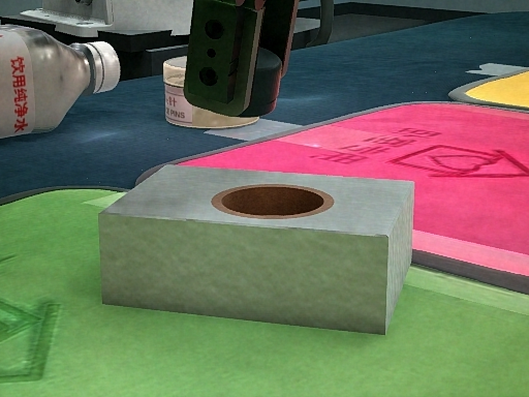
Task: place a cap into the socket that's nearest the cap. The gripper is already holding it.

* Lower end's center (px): (233, 102)
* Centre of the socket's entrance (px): (272, 200)
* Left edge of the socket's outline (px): (220, 200)
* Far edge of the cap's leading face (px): (235, 87)
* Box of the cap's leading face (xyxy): [192, 86, 274, 119]
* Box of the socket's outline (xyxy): [221, 186, 323, 216]
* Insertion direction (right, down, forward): [0.00, 0.96, 0.28]
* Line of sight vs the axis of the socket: 74°
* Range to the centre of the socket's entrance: 36.2 cm
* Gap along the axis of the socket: 30.3 mm
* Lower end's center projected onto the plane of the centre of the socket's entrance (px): (234, 185)
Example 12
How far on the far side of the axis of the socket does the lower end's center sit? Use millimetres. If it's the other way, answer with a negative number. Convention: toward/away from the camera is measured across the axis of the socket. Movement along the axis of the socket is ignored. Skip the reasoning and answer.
19.5
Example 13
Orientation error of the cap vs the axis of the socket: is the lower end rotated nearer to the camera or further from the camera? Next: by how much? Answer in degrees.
11° further
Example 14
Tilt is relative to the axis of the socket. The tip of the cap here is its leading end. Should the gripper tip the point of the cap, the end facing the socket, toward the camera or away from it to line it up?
Toward the camera
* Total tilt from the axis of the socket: 14°
